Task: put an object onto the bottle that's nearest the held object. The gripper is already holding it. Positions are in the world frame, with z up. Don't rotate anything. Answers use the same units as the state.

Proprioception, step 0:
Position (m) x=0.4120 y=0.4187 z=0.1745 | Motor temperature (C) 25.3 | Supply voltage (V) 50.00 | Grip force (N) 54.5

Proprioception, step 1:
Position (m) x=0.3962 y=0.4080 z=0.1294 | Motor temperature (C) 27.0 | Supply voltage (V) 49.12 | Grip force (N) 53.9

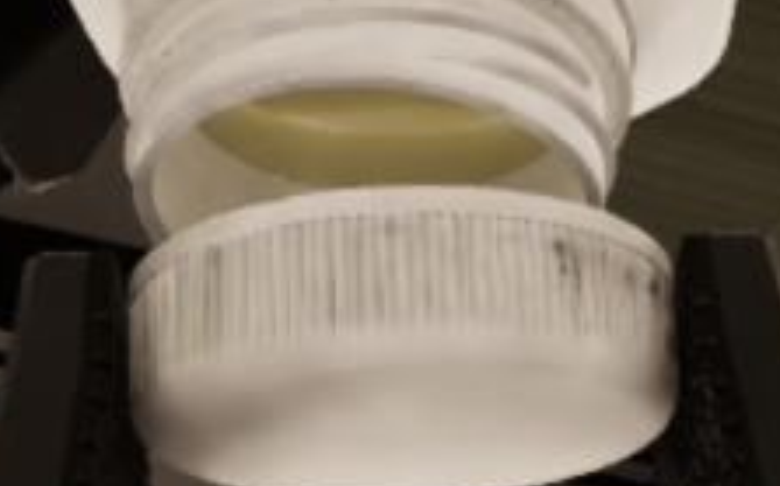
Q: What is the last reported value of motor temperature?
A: 27.0 C

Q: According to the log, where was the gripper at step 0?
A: x=0.4120 y=0.4187 z=0.1745

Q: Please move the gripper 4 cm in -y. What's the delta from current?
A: x=0.0000 y=-0.0400 z=0.0000
